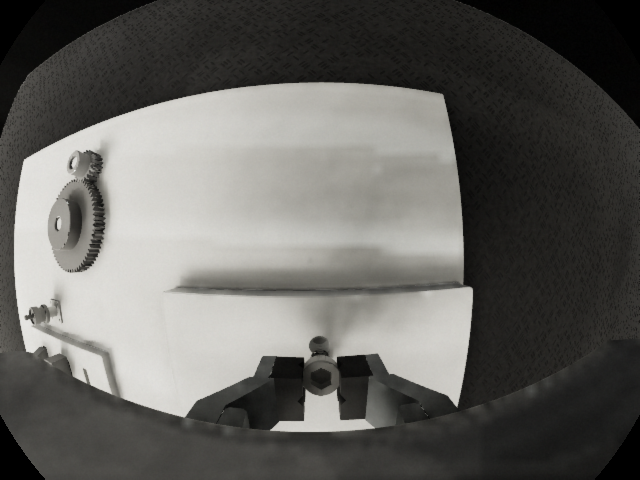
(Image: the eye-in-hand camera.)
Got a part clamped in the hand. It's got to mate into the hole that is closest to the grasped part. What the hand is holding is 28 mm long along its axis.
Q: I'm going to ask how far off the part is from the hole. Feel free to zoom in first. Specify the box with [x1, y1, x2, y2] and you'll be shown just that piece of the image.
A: [240, 300, 350, 410]
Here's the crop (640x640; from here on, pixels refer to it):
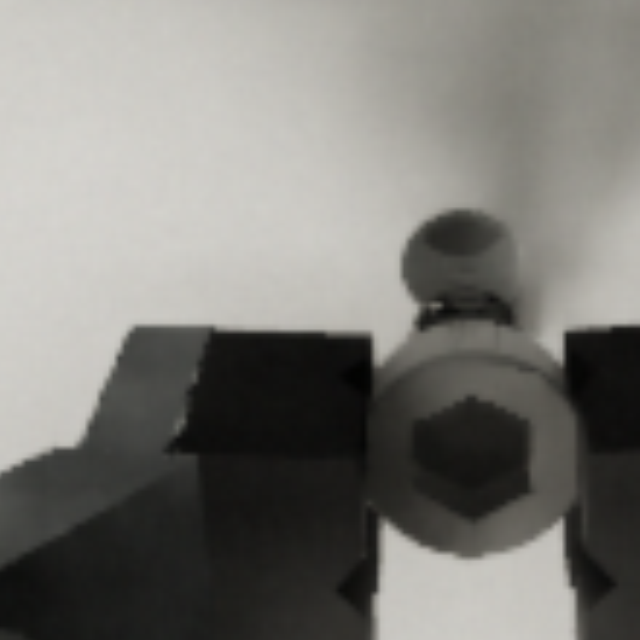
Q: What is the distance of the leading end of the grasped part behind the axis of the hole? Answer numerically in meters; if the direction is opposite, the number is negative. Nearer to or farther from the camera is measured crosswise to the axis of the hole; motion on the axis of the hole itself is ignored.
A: 0.005
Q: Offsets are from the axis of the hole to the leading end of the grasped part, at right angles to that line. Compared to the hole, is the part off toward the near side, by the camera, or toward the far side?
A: Toward the far side, 5 mm.
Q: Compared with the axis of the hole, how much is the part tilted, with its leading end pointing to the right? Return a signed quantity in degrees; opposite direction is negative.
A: 0
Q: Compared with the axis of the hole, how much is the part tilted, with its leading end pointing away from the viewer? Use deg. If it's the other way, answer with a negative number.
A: 10
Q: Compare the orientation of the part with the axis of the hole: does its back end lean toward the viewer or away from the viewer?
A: Toward
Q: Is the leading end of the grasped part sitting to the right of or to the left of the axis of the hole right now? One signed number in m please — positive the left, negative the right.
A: 0.000
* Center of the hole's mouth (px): (462, 266)
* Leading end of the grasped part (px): (465, 338)
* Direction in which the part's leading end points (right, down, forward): [-0.01, 0.22, 0.98]
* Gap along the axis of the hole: 0.002 m
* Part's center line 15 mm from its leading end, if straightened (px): (468, 430)
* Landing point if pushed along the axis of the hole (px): (465, 326)
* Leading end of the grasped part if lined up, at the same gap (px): (463, 277)
